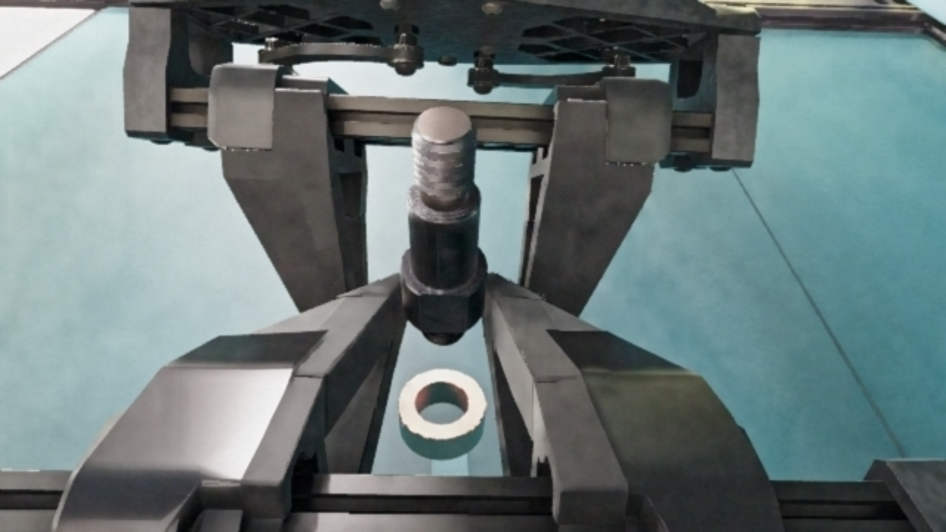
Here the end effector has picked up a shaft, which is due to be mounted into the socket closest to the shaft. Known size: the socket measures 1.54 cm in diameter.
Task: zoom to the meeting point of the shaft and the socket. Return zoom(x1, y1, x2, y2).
zoom(280, 150, 590, 460)
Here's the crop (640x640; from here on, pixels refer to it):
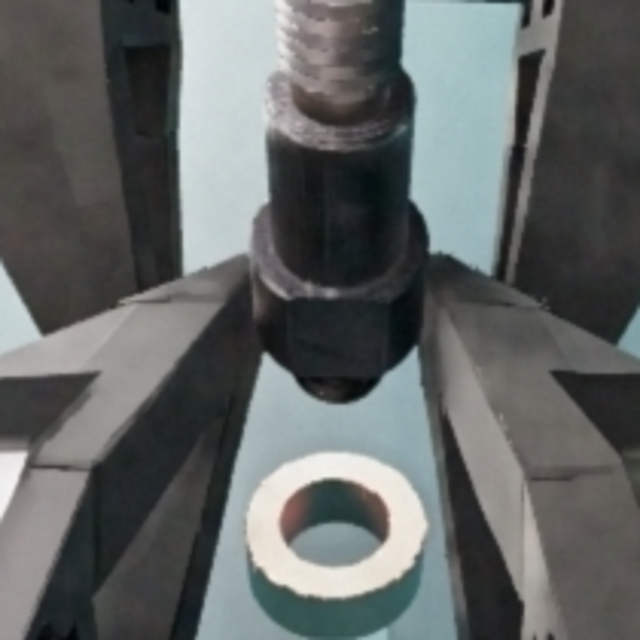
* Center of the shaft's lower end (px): [337, 369]
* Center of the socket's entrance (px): [335, 521]
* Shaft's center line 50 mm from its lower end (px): [338, 80]
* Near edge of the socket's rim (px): [335, 567]
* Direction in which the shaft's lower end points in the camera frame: [-0.04, 0.63, 0.77]
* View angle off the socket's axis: 38°
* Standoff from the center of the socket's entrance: 2.80 cm
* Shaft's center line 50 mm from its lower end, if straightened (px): [336, 20]
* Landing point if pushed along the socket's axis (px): [337, 512]

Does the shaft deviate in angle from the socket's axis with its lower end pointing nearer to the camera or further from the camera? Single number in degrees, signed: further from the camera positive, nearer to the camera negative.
11

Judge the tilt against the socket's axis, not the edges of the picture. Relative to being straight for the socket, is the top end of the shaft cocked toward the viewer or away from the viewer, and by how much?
Toward the viewer, 11°

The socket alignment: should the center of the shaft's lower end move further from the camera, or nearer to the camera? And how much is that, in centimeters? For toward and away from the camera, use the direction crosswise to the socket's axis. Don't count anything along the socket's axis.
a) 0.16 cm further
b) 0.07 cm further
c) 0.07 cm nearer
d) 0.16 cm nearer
d

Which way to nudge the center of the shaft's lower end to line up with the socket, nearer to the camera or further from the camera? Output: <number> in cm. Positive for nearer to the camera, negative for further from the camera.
0.16
